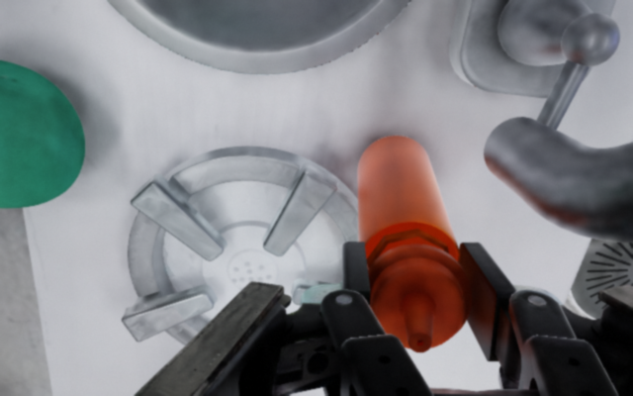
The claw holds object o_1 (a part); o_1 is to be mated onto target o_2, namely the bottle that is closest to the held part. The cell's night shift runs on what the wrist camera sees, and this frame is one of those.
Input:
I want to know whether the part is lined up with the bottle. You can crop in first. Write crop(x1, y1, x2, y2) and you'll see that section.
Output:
crop(310, 186, 520, 396)
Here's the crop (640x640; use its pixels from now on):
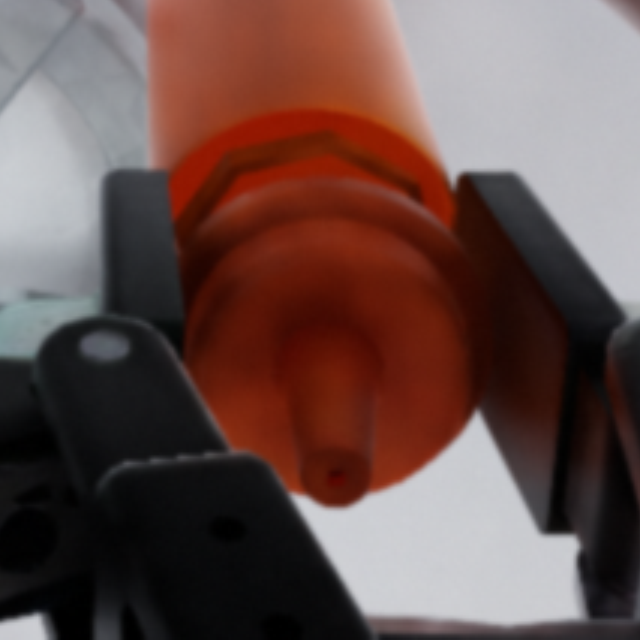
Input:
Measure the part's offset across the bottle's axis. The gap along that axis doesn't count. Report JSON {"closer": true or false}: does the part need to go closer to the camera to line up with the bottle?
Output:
{"closer": true}
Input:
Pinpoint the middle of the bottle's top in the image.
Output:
[305, 257]
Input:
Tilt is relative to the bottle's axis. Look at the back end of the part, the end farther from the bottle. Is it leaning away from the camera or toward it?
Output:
Toward it
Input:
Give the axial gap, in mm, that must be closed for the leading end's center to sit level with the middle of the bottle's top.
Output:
7.9 mm
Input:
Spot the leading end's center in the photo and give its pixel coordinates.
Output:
[320, 327]
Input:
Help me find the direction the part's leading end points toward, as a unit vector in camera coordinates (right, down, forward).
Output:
[0.10, -0.23, 0.97]
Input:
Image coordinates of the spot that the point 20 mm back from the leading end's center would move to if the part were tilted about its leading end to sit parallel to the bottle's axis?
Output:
[356, 453]
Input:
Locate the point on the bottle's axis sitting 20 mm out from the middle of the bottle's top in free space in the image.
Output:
[338, 370]
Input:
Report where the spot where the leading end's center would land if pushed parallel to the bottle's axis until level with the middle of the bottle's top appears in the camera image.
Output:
[308, 284]
